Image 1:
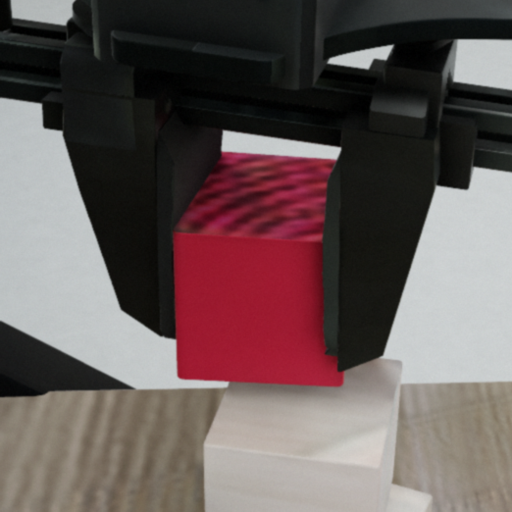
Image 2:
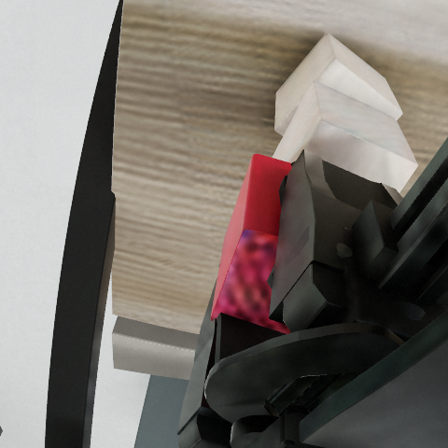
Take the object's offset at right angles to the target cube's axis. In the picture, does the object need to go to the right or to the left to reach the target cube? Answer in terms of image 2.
It needs to go to the right.

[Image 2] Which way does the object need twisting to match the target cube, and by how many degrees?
Clockwise, 7°

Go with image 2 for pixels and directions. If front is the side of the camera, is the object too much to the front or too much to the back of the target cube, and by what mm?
Too much to the back, 2.2 mm.

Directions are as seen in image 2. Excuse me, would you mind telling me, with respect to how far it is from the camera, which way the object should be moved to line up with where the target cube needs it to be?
Nearer the camera
